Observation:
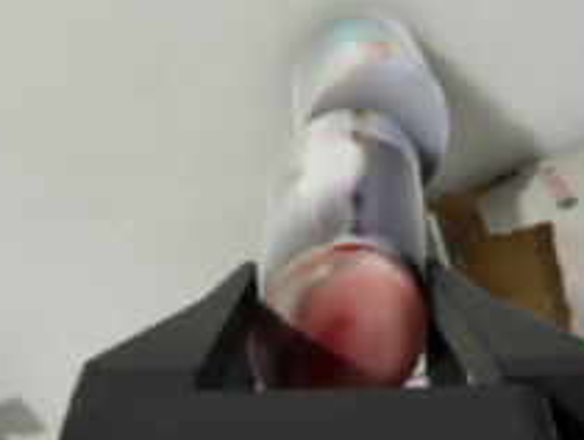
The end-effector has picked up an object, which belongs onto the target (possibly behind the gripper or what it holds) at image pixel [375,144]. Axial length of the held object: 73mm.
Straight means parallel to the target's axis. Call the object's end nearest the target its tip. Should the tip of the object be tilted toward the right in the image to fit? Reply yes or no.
no

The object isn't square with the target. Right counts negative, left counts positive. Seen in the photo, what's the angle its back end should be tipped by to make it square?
-5°
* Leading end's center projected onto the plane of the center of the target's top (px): x=342, y=187
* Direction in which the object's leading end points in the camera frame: [0.07, -0.46, 0.88]

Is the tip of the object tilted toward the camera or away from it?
away

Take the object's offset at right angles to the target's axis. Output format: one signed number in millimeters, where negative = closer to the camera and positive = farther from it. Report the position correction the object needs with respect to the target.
-10.0

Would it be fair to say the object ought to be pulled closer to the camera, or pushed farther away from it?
pulled
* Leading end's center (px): x=343, y=192
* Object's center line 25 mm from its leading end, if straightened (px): x=353, y=242
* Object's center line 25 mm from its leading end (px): x=343, y=239
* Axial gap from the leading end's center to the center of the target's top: 3.0 mm
